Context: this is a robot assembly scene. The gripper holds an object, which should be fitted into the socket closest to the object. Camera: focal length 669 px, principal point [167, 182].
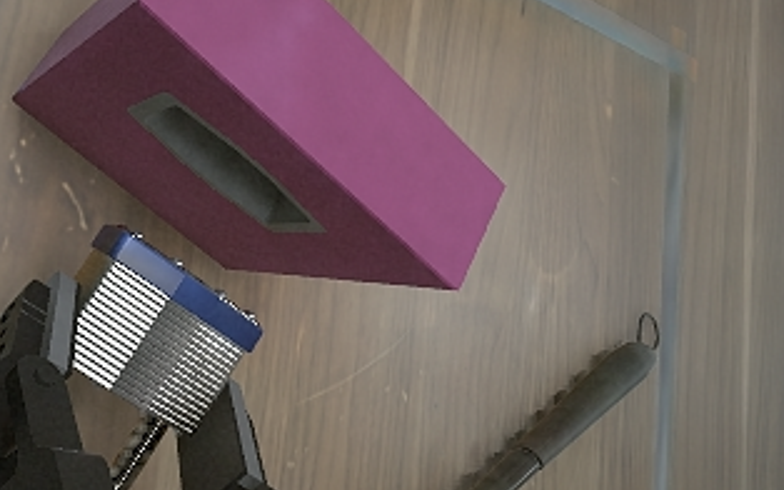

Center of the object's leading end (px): [189, 269]
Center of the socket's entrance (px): [225, 170]
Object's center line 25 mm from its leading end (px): [140, 344]
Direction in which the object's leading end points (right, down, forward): [0.55, -0.82, 0.16]
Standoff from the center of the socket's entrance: 31.7 mm
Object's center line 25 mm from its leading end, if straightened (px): [143, 346]
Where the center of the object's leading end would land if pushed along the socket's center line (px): [242, 180]
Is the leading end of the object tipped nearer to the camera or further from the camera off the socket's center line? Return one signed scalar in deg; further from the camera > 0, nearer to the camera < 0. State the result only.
-8.6
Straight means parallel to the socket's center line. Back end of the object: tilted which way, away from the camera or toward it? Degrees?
Away from the camera, 8.6°
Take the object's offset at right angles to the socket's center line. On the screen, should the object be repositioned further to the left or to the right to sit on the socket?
It should be repositioned further to the left.
